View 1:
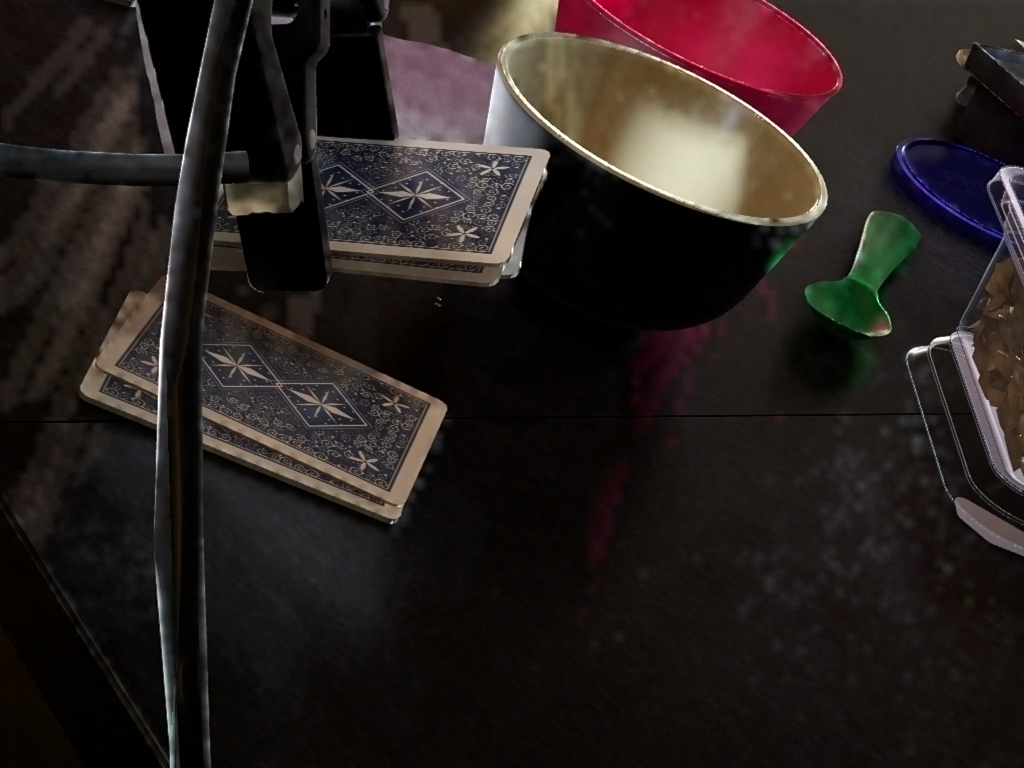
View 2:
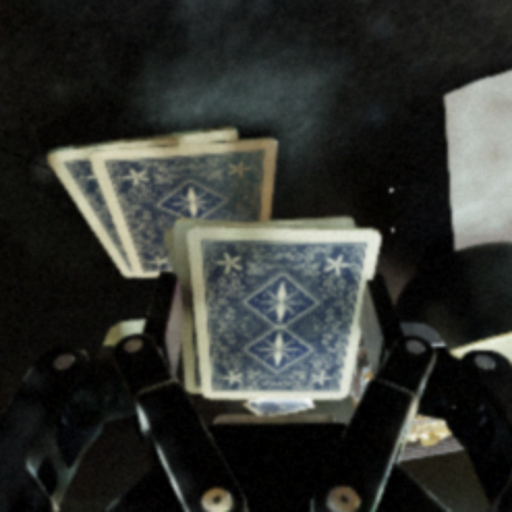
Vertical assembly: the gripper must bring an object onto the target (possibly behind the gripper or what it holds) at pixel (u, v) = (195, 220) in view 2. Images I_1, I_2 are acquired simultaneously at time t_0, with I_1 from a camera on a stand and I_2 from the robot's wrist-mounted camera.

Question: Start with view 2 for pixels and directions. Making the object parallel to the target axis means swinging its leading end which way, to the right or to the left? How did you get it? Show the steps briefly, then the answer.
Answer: Leading end at (268, 317)
10 mm back along its center line: (268, 336)
If it were straight, that would be at (272, 341)
The difference has a component of 3.6 px to the left
At about 2.65 px/mm, that's 3.6 / 2.65 = 1.4 mm
Its rear end leans asin(1.4 / 10) = 8° that way, so its leading end points to the right
Answer: Left

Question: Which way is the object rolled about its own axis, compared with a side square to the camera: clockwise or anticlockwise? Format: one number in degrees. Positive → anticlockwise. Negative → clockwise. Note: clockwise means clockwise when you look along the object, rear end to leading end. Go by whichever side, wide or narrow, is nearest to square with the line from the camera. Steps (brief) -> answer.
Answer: Across its leading end, its midline runs from (179, 318) to (356, 317)
Square to the camera, that would run from (179, 318) to (356, 317)
So it's rolled about 0°
Answer: 0

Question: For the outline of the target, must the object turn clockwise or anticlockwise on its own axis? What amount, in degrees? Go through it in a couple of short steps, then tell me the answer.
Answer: Across its leading end, its midline runs from (179, 318) to (356, 317)
Matched to the target, that would run from (179, 316) to (355, 319)
So it's rolled about 1° anticlockwise
Answer: Clockwise, 1 degree

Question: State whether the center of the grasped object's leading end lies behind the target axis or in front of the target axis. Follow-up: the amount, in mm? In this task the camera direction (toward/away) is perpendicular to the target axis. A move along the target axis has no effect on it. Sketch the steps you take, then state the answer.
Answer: View 2: leading end at (268, 317), target at (195, 220)
View 1: leading end at (367, 215), target at (279, 384)
Let g be the gap along the axis, d the offset away from view 2's camera, and s the offset to the right in view 2
s ≈ 23.9 mm
In view 2 it looks 39.2 mm out along the axis: 0.83 g + 0.56 d - 0.04 s = 39.2
In view 1 it looks 4.1 mm across the axis (right is positive): 1.0 d + 0.02 s = 4.1
Solving: g = 45.9 mm, d = 3.6 mm
Answer: Behind, 3.6 mm

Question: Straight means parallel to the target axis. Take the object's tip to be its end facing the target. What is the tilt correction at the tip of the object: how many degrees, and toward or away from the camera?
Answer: 24° toward the camera

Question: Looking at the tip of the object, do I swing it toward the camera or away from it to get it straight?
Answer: Toward
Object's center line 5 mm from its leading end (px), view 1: (366, 199)
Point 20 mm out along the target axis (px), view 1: (304, 324)
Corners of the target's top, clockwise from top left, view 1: (164, 271), (451, 403), (403, 508), (90, 364)
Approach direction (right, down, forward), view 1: [-0.39, 0.80, 0.45]
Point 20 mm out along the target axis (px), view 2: (199, 262)
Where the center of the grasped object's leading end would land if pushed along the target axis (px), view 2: (252, 219)
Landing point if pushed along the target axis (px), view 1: (308, 352)

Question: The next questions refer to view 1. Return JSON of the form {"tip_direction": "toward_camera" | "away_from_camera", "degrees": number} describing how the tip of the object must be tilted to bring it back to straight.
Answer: {"tip_direction": "toward_camera", "degrees": 8}

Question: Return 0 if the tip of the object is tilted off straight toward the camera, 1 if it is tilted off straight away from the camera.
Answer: 1

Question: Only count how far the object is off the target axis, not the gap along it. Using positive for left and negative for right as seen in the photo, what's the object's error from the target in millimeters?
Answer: -4.0 mm

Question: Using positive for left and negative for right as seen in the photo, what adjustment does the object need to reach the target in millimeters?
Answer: +4.0 mm
